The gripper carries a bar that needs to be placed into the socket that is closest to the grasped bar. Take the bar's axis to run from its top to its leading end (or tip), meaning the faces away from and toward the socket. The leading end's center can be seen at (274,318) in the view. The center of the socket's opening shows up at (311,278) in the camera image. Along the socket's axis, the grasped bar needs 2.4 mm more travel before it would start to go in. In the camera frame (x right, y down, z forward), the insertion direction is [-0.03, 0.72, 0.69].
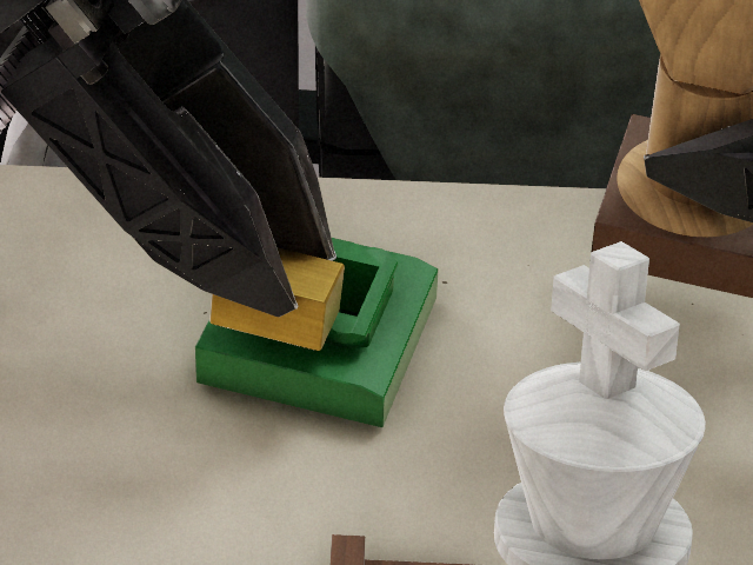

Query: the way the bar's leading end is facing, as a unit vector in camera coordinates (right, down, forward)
[-0.10, 0.79, 0.61]
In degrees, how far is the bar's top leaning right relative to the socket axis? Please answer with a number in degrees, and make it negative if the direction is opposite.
4
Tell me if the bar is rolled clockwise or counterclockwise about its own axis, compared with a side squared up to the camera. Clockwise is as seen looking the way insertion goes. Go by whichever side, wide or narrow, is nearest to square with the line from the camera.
clockwise
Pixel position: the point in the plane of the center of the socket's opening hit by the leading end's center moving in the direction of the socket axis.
(274,326)
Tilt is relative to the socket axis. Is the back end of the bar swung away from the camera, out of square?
Yes
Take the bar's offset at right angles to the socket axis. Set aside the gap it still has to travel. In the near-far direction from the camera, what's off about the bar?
It's too near the camera.
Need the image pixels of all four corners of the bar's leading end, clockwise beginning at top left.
(230,284), (339,311), (320,353), (208,325)
